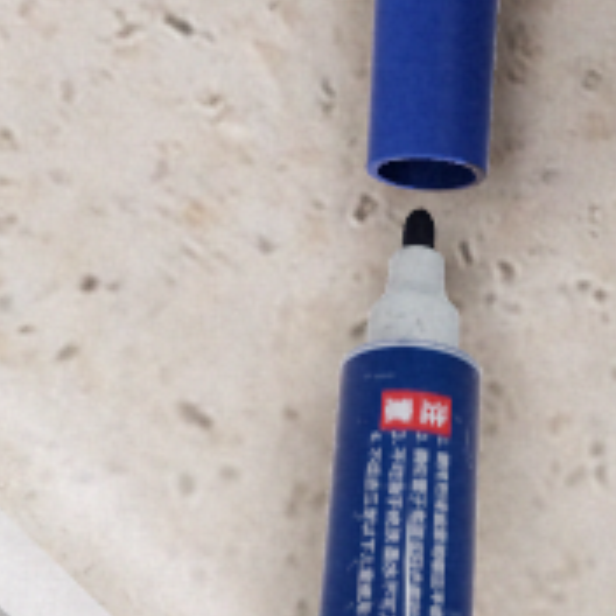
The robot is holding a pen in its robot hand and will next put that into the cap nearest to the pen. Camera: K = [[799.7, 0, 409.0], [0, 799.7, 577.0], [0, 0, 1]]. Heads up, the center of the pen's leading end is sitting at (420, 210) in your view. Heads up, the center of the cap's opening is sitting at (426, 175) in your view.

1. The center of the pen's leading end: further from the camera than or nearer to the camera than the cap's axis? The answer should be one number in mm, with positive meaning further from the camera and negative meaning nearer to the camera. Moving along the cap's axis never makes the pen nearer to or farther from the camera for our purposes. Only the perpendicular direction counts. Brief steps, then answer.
Leading end at (420, 210), cap at (426, 175)
Gap along the axis ≈ 2.7 mm
Pushed straight in, it lands at (421, 189)
Its miss has a component of 14.4 px further from the camera
Scale that way ≈ 2.23 px/mm
Offset = 14.4 / 2.23 = 6.5 mm
Answer: 6.5

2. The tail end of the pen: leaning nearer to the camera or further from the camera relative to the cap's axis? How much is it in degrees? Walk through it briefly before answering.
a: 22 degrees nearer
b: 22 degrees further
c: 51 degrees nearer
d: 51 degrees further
If it were straight, the pen would be seen about 76° from end-on
It's seen about 54° from end-on
Its tail end leans 76 - 54 = 22° nearer to the camera, so its leading end points further from the camera
Answer: a
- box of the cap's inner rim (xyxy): [377, 159, 475, 189]
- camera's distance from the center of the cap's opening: 11.4 cm
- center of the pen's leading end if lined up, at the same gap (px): (425, 197)
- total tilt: 23 degrees
